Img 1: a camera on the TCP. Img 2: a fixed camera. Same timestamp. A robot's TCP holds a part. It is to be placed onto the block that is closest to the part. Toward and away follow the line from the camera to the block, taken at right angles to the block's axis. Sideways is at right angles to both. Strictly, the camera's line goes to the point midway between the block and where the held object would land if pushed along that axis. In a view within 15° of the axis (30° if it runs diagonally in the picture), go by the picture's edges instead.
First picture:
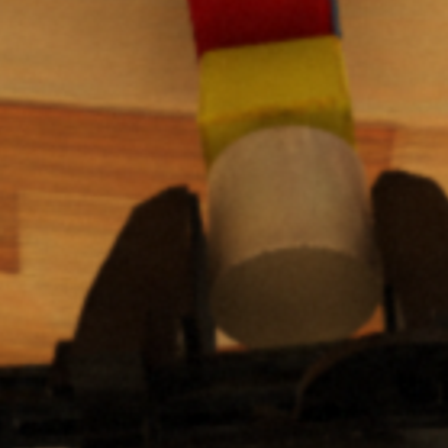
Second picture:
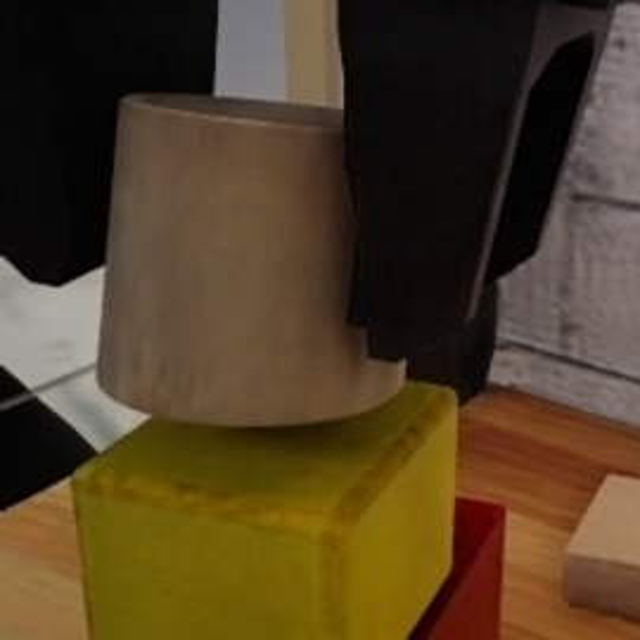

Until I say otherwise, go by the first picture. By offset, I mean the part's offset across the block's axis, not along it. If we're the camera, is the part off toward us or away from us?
toward us
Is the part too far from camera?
No
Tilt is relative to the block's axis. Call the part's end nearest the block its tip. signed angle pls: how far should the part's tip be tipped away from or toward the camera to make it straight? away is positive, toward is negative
+13°
